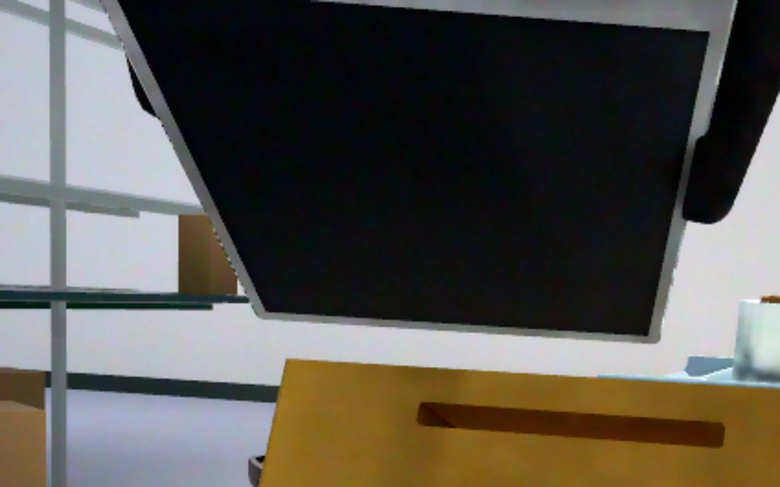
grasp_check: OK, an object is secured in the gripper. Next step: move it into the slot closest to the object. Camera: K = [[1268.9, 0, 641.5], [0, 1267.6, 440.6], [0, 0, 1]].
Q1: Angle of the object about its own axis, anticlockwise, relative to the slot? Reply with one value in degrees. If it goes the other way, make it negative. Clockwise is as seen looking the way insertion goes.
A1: 6.4

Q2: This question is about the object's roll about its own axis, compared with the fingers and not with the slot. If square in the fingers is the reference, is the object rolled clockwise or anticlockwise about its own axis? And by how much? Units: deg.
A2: anticlockwise, 8.0 degrees

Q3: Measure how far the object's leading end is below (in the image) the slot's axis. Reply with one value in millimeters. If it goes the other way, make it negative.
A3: -0.2

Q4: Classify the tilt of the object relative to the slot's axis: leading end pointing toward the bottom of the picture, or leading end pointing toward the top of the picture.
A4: down

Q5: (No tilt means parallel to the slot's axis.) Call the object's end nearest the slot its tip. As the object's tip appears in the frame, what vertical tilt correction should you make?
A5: Tip tilted up

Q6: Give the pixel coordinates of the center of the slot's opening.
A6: (565, 424)

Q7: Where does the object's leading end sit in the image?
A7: (461, 323)

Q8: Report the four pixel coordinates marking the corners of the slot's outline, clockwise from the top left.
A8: (419, 401), (725, 422), (722, 448), (415, 425)

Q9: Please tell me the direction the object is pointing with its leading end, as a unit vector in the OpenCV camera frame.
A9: [-0.07, 0.34, 0.94]

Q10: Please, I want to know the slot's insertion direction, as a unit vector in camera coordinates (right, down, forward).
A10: [0.23, 0.27, 0.94]

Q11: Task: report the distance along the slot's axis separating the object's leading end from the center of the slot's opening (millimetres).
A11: 36.9 mm

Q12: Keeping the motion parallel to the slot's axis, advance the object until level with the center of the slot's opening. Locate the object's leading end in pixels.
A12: (564, 422)
